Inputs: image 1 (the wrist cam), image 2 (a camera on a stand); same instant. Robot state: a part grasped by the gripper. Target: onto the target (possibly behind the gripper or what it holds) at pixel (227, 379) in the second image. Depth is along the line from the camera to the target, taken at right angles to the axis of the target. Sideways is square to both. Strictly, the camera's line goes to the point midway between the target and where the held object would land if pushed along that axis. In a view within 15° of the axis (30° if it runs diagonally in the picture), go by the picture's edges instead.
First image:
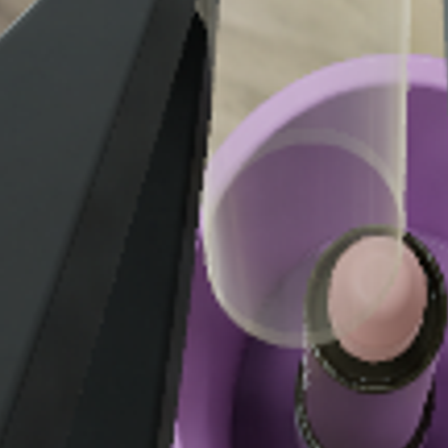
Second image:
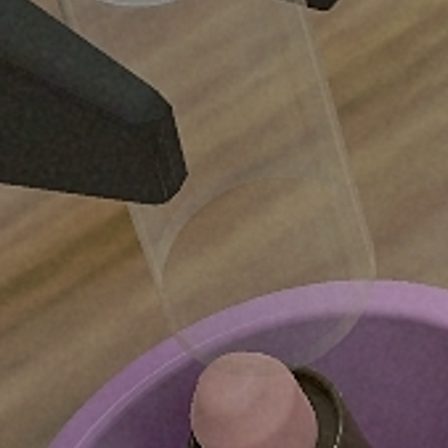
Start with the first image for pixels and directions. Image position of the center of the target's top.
(379, 279)
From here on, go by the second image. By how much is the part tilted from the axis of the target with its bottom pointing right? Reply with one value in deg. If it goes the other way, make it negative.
-7
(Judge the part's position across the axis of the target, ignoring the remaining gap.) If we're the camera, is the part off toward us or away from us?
away from us
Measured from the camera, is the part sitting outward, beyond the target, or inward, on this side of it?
Outward
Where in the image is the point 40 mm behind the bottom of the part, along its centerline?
(191, 40)
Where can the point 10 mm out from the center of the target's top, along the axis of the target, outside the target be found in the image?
(186, 318)
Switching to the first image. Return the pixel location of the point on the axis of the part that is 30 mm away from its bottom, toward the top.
(303, 56)
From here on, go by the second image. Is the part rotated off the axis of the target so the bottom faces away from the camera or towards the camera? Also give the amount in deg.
away, 11°
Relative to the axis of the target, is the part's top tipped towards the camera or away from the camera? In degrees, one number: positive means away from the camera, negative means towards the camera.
-11
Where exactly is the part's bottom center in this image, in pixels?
(267, 275)
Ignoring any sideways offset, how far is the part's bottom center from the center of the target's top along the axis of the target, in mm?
6.6 mm
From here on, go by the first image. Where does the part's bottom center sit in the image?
(305, 238)
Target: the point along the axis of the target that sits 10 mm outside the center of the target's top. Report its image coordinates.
(384, 252)
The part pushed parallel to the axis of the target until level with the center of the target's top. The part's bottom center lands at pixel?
(304, 256)
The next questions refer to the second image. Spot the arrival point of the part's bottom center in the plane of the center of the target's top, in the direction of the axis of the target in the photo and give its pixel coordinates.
(293, 316)
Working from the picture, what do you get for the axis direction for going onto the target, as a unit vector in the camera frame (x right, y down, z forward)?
[0.29, 0.52, 0.80]
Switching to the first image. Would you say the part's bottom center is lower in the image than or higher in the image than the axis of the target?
higher
